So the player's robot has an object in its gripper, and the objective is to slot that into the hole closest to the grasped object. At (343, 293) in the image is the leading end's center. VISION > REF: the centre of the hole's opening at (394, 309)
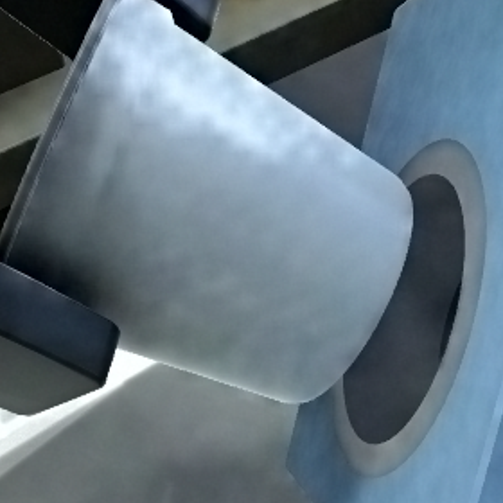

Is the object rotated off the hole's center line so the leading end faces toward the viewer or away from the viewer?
Away
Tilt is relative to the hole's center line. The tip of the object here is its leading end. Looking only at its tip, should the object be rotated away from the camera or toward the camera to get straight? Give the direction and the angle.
Toward the camera, 3°
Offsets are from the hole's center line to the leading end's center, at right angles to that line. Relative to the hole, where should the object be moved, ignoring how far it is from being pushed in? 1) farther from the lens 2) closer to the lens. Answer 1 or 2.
2
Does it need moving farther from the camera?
No.
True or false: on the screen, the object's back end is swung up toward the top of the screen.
True
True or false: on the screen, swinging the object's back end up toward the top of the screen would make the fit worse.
True
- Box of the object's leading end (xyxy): [282, 182, 417, 406]
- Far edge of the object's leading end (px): (307, 284)
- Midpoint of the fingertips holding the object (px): (144, 210)
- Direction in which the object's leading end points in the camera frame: [0.87, 0.38, 0.30]
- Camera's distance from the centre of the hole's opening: 11.2 cm
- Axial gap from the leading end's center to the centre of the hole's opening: 7.1 mm
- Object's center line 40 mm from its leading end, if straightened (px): (65, 227)
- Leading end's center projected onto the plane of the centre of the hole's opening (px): (387, 304)
